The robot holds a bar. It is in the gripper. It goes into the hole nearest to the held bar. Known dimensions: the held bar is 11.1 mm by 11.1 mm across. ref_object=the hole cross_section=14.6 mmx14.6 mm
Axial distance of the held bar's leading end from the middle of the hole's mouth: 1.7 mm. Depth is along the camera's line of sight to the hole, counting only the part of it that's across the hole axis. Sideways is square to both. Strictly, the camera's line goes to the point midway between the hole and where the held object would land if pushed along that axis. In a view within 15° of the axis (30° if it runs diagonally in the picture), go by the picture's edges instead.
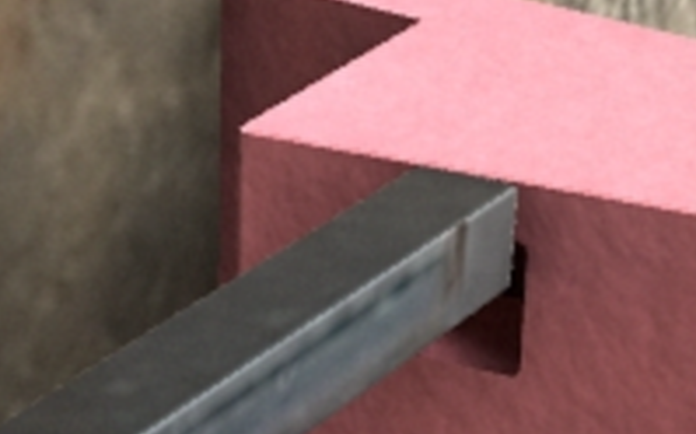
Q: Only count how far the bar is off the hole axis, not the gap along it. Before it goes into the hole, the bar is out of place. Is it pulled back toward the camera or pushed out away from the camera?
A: Pulled back
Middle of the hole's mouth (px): (456, 297)
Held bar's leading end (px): (464, 225)
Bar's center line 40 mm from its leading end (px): (262, 360)
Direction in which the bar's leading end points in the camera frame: [0.59, -0.35, 0.72]
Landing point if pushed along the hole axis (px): (471, 219)
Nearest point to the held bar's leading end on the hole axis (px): (448, 303)
